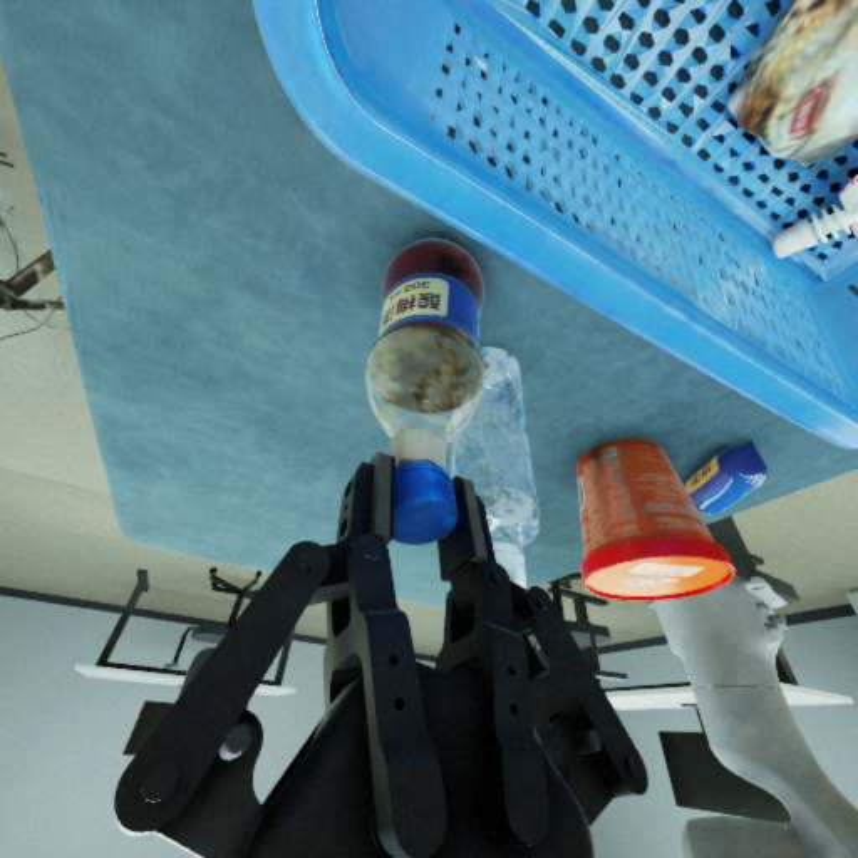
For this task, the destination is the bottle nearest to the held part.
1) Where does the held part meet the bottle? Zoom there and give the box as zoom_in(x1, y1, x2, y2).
zoom_in(330, 390, 500, 560)
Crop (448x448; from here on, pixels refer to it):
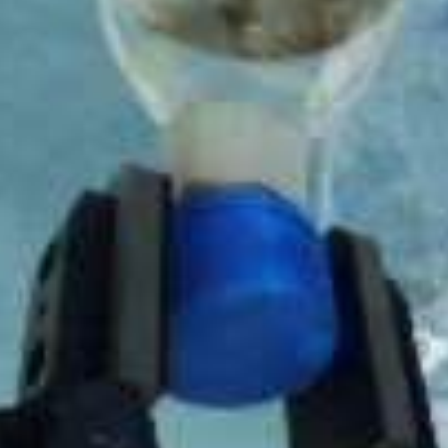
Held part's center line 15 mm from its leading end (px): [236, 337]
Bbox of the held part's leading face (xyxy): [127, 188, 323, 320]
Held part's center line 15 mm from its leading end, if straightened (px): [218, 348]
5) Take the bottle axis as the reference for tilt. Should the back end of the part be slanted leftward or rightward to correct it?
It should be slanted leftward.
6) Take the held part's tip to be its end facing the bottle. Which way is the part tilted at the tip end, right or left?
Left
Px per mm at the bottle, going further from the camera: 3.4
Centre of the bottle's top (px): [229, 222]
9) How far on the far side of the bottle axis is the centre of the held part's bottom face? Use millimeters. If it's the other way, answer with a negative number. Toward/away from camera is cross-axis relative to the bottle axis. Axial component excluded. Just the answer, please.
2.1
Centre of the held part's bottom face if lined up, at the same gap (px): [226, 251]
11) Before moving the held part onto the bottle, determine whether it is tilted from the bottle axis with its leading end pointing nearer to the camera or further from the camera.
Further
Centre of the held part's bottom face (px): [226, 258]
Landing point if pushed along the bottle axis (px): [229, 229]
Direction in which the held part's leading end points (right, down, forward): [-0.11, -0.64, 0.76]
